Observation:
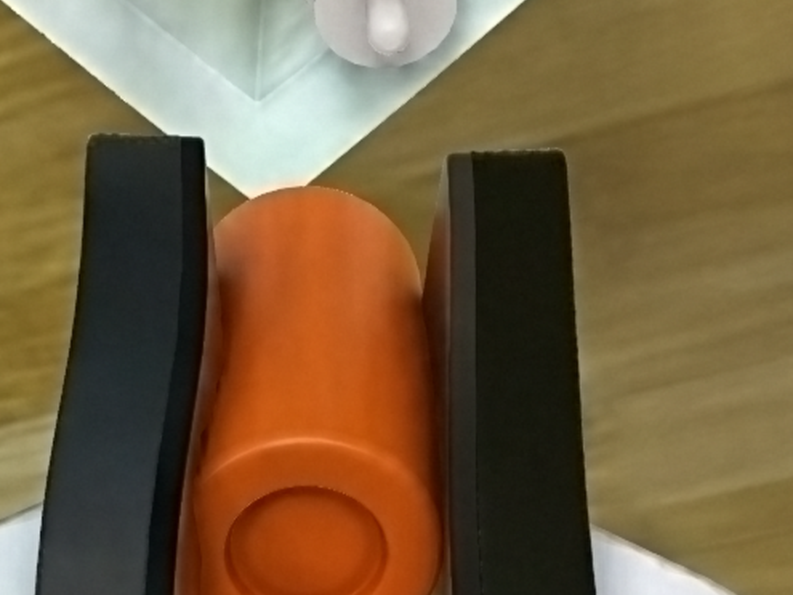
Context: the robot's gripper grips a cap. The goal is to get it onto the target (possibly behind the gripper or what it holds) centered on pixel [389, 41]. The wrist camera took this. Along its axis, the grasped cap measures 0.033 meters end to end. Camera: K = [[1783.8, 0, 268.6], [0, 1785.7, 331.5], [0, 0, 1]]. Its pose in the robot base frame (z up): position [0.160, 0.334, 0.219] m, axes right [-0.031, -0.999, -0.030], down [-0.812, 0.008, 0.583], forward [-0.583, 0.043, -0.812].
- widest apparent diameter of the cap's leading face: 229 px
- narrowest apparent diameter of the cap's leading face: 206 px
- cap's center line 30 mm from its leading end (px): (305, 527)
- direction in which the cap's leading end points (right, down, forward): [0.02, -0.45, 0.89]
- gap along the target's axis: 30 mm
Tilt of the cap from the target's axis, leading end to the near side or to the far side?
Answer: far side
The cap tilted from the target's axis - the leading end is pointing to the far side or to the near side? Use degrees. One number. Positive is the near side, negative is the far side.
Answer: -9
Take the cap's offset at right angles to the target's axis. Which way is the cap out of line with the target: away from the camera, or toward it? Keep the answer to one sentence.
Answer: It is out of line away from the camera.
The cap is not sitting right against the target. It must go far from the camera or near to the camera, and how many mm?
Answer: Near to the camera, by 4 mm.
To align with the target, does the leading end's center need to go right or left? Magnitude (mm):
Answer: right, 7 mm
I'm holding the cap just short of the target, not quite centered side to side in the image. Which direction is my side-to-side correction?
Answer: Rightward.
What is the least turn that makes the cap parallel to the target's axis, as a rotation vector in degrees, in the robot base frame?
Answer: [-1, -9, 0]
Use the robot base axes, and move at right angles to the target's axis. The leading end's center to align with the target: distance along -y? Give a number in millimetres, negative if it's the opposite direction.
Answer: 6
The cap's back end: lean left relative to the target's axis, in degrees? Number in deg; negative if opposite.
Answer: -1
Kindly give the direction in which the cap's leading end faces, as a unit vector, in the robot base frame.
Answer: [-0.16, 0.02, -0.99]
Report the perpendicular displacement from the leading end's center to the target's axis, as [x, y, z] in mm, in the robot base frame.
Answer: [3.9, -6.5, 0.0]
